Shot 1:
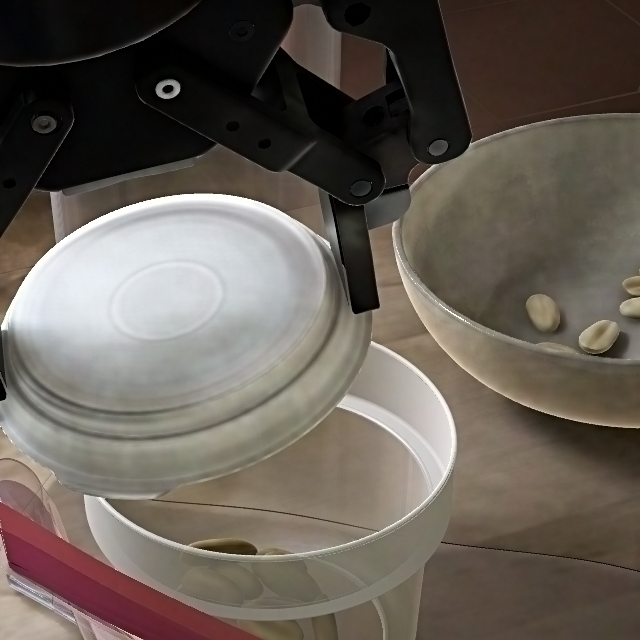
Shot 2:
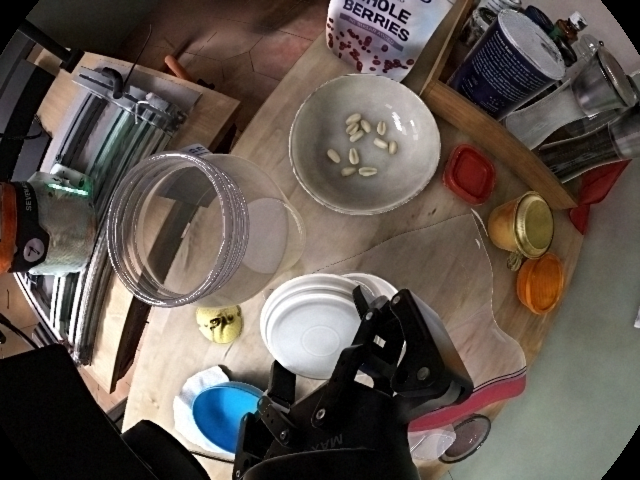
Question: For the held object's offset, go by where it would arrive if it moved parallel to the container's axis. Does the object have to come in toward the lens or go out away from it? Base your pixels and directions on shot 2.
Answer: out

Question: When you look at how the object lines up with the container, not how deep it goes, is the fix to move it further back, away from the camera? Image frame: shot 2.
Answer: Yes

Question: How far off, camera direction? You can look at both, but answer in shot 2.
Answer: 6.3 mm too close to the camera.

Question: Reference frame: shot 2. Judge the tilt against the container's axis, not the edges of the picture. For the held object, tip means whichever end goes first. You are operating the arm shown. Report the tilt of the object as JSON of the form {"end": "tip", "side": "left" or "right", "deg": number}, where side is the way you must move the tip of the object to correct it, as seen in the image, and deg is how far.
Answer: {"end": "tip", "side": "left", "deg": 4}

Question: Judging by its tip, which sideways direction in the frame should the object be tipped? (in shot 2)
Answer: Left

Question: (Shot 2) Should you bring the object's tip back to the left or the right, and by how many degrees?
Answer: The left, 4°

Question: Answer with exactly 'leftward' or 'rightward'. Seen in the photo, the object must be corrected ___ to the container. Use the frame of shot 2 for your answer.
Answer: rightward

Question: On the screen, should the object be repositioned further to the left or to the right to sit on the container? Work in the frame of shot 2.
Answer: It should be repositioned further to the right.

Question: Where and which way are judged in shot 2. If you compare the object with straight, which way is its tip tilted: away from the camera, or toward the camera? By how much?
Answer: Toward the camera, 12 degrees

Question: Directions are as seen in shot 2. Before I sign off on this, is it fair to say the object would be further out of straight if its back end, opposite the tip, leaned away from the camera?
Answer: Yes

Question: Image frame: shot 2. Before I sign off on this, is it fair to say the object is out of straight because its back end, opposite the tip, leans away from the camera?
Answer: Yes
